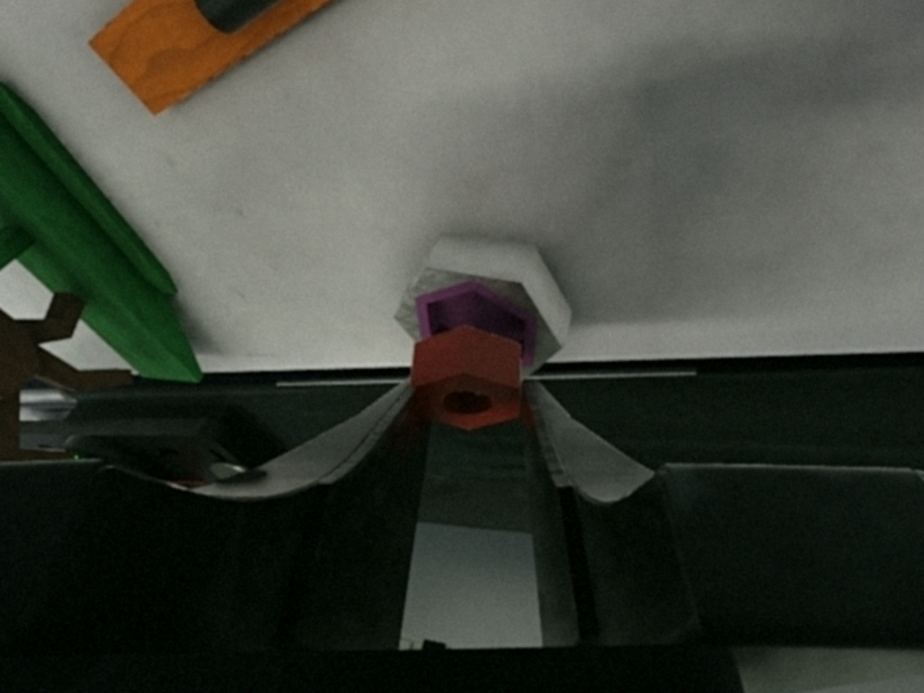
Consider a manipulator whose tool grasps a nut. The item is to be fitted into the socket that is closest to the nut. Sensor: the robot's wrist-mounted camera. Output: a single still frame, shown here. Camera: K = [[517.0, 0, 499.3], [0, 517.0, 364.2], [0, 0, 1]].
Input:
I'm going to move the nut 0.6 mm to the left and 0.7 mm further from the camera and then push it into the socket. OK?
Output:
No. Tilt the nut's tail end 14.6° to the left and 3.8° nearer to the camera, pivoting on its leading end. Then make that move, and slide it straight in.
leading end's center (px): [468, 358]
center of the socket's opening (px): [475, 332]
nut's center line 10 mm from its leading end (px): [467, 390]
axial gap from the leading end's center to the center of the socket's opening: 10.6 mm
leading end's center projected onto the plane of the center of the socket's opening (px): [478, 331]
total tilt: 15.1°
